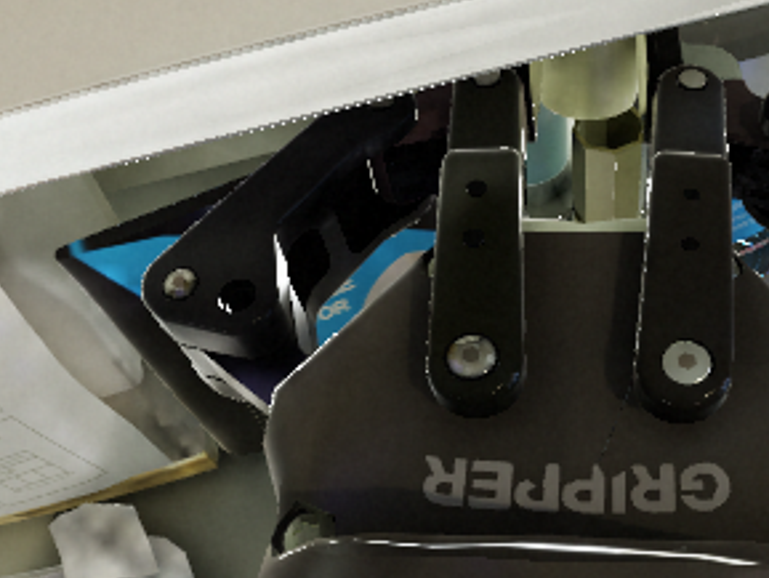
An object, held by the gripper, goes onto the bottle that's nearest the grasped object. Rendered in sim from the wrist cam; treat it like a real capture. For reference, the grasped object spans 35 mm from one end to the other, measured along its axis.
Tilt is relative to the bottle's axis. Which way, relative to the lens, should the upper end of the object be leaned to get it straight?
Toward the lens
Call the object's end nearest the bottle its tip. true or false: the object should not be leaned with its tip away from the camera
false
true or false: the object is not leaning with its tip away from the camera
true
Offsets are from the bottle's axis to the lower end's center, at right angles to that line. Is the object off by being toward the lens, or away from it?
Toward the lens, 1.9 mm.
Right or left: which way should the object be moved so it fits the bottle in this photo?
right
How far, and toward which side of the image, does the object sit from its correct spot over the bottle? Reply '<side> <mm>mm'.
left 5.7mm
